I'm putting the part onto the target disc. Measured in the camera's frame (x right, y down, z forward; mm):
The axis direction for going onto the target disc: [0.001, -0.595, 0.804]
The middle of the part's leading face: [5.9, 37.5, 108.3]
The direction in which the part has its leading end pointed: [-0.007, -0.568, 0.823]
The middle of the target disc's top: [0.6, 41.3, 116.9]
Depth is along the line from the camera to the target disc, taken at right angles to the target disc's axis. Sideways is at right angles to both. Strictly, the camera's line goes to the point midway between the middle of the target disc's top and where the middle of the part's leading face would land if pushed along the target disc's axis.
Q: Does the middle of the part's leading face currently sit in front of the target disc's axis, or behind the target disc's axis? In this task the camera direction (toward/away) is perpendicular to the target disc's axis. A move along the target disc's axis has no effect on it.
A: In front
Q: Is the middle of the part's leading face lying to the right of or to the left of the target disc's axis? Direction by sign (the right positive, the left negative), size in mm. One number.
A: +6
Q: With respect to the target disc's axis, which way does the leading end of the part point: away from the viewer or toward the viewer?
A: Away
